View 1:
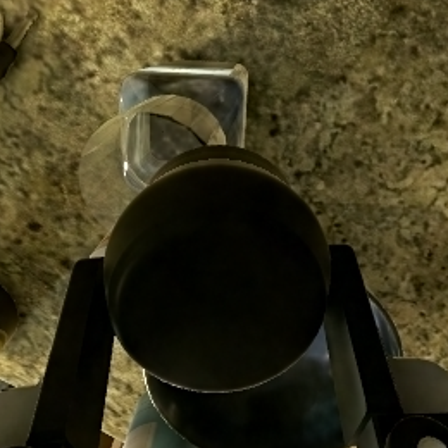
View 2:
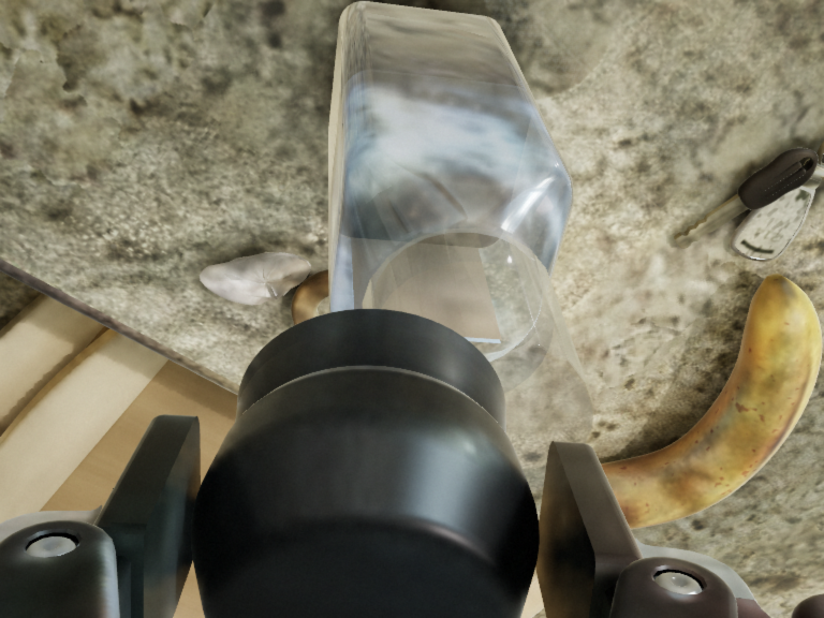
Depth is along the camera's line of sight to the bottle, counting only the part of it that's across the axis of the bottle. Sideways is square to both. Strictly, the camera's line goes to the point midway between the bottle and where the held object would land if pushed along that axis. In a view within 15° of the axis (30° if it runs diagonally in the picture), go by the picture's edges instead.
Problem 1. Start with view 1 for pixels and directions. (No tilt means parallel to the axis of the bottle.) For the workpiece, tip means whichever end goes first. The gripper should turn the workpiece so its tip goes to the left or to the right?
So the tip goes to the right.
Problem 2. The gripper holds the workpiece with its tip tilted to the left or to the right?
The tip is tilted to the left.
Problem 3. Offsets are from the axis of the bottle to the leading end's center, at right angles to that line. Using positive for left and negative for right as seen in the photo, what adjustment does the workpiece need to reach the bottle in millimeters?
+24.5 mm
